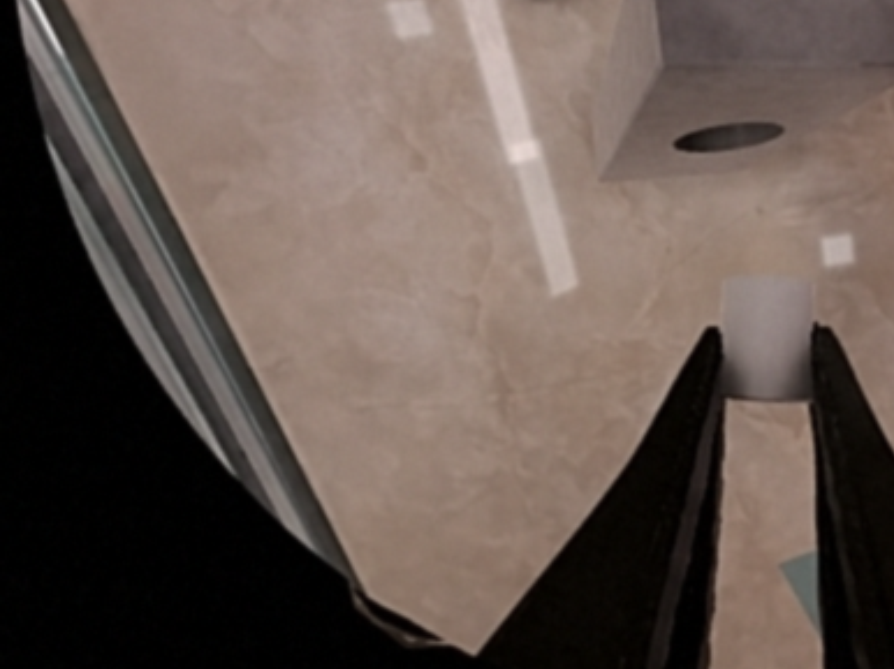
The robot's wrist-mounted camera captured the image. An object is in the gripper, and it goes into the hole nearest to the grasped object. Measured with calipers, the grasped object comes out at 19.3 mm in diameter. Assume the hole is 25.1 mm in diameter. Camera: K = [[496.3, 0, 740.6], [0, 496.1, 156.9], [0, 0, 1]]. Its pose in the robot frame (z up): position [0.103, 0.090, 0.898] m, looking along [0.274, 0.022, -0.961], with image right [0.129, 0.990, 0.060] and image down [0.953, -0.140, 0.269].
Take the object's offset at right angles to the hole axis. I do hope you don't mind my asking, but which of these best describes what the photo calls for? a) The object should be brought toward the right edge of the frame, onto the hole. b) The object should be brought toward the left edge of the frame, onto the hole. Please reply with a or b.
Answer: b

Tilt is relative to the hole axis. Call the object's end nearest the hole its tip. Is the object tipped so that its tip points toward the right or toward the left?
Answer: Its tip points toward the right.

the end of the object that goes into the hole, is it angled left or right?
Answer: right

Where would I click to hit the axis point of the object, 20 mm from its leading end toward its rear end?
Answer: [765, 388]

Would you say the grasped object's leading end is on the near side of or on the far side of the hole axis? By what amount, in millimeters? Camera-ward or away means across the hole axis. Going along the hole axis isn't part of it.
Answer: Unclear from this view: probably between 5 mm to the near side and 5 mm to the far side. A closer look or another angle would help.

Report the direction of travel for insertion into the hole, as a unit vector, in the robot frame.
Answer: [-0.89, 0.00, -0.45]

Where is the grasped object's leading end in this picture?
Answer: [768, 284]

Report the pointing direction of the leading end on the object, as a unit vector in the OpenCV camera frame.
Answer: [0.05, -0.91, 0.40]

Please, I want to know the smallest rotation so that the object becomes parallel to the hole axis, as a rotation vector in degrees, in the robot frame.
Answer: [-5, 13, 10]

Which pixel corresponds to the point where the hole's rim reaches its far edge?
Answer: [731, 150]

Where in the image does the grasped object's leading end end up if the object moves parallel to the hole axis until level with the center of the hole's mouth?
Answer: [746, 135]

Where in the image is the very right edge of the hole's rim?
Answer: [784, 130]

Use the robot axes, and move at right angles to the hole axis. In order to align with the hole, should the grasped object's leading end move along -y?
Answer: Yes

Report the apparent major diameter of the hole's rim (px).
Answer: 112 px

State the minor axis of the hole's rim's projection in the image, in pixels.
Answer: 26 px

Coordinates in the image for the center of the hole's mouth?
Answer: [729, 138]

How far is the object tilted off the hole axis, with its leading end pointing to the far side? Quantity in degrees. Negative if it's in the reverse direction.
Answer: 13

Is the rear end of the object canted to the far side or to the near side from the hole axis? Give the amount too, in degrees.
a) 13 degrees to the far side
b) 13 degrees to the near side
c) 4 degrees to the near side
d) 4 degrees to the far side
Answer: b

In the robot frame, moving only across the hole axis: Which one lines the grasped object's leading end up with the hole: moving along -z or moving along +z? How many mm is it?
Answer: Unclear from this view: somewhere between 2 mm -z and 9 mm +z. A closer look or another angle would help.

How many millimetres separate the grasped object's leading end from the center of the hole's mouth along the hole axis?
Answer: 32 mm

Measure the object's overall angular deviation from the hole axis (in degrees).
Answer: 17 degrees
